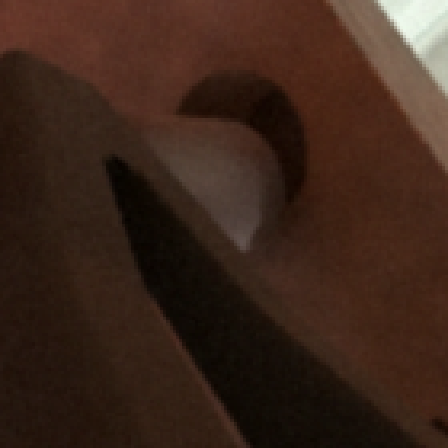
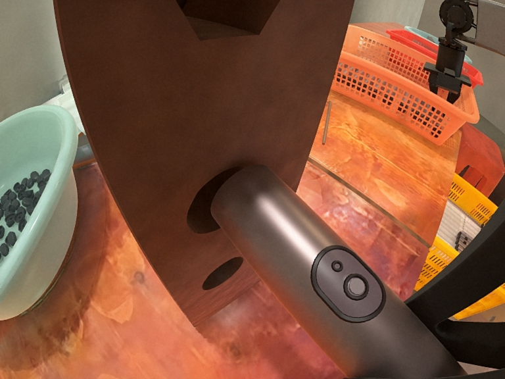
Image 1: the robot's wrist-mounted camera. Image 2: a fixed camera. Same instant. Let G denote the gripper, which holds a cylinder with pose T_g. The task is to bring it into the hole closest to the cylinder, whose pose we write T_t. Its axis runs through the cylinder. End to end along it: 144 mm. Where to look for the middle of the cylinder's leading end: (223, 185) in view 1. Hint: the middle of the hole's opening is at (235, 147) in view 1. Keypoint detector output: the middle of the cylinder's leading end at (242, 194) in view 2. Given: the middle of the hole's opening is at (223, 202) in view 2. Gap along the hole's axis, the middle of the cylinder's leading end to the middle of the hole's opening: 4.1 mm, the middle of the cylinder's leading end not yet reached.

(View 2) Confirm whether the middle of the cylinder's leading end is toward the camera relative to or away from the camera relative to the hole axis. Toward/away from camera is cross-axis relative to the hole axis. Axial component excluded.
toward
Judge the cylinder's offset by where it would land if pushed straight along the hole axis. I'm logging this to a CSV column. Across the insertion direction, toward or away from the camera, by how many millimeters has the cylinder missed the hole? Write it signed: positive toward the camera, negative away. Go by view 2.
2.7
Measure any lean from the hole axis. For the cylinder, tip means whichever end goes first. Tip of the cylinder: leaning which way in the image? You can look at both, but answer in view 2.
Right
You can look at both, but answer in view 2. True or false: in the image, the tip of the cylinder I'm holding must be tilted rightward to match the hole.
False
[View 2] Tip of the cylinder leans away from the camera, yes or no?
Yes
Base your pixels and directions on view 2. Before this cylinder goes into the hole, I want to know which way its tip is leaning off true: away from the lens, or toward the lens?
Away from the lens
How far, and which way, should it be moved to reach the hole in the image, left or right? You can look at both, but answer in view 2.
5.9 mm left
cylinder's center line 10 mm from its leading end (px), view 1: (201, 187)
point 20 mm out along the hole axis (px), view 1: (185, 149)
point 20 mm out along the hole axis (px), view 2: (265, 247)
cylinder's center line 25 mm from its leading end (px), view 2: (298, 256)
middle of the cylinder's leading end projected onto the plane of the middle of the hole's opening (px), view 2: (234, 186)
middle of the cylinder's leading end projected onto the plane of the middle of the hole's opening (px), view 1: (233, 183)
